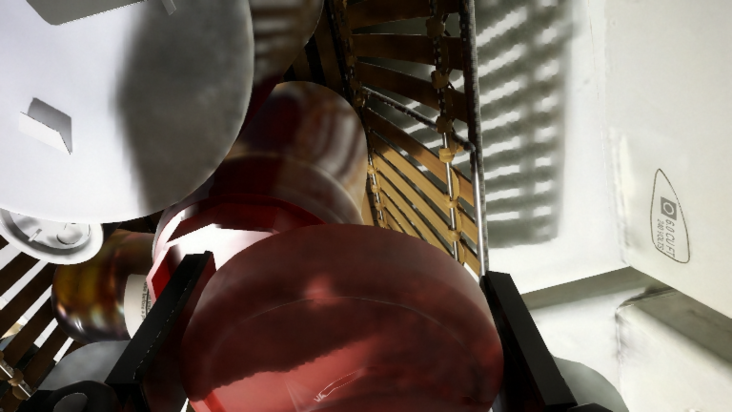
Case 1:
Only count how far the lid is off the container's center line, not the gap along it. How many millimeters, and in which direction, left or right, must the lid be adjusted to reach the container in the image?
26 mm, left
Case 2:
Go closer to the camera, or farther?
Farther.
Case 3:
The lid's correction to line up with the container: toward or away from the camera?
Away
